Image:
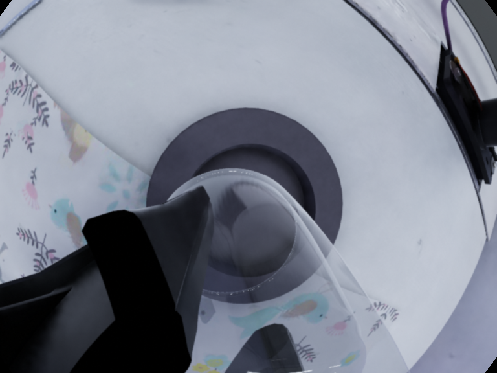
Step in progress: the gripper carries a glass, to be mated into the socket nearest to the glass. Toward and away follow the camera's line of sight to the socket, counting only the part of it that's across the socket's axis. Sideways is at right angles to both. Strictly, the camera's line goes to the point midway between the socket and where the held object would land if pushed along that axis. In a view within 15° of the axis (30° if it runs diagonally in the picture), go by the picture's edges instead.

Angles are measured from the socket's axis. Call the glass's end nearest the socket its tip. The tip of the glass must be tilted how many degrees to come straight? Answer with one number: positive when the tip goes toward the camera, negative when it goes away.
-11.4°

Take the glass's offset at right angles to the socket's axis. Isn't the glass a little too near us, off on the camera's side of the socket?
No
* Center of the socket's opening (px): (252, 214)
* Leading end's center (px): (230, 242)
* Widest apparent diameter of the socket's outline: 136 px
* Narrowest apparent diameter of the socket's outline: 131 px
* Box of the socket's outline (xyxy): [181, 143, 315, 276]
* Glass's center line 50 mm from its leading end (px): (260, 345)
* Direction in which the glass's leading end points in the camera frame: [-0.21, -0.26, 0.94]
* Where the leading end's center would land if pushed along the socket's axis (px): (229, 234)
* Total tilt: 11.6°
